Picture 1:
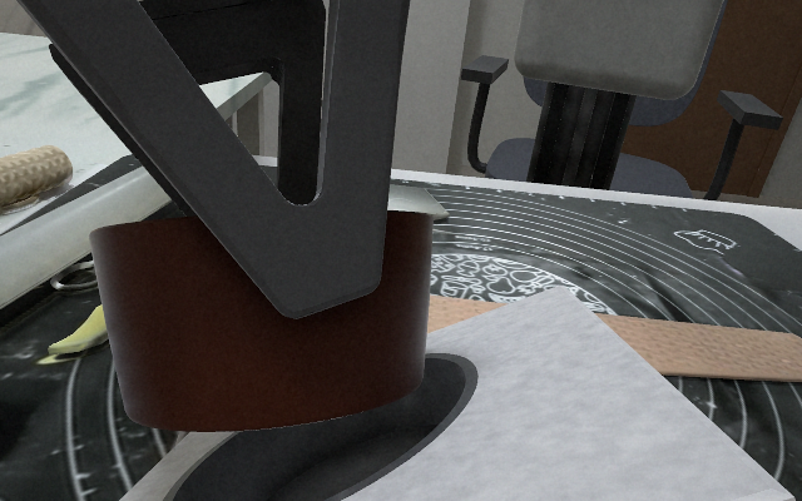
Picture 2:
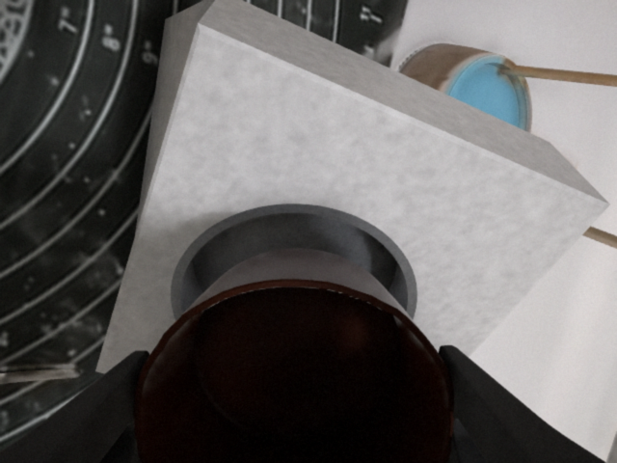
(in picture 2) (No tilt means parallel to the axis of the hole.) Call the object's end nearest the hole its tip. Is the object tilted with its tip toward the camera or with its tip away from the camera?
It's tilted 19.0° with its tip away from the camera.
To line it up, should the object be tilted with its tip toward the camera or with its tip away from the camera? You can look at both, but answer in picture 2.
Tilt it 19.0° with its tip toward the camera.
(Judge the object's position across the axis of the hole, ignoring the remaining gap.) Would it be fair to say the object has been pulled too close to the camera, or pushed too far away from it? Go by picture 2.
pushed
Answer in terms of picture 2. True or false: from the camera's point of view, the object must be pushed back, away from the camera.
False
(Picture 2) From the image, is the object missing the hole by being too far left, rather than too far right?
No
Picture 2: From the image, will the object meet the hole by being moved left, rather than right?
Yes
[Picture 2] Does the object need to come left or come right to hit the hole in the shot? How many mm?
Left, 1.0 mm
